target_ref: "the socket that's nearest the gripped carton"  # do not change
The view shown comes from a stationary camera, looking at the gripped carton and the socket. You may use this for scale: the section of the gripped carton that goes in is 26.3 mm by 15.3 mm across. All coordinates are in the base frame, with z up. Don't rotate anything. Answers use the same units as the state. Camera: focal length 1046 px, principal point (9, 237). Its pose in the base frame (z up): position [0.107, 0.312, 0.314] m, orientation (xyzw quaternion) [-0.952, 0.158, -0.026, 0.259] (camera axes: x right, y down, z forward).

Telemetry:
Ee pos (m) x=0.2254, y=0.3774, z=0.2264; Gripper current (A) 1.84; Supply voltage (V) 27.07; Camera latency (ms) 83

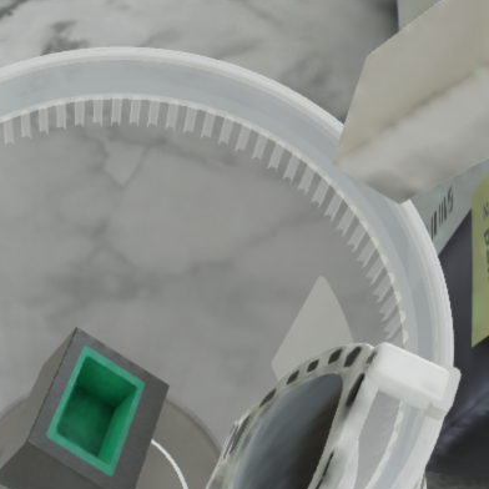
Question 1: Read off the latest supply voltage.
27.07 V
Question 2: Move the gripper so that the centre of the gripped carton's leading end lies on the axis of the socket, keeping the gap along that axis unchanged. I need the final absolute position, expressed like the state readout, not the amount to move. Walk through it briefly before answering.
Now at x=0.2254, y=0.3774, z=0.2264
Move by x=-0.0004, y=-0.0002, z=0.0002
x: 0.2254 - 0.0004 = 0.2250
y: 0.3774 - 0.0002 = 0.3772
z: 0.2264 + 0.0002 = 0.2266
=> x=0.2250, y=0.3772, z=0.2266
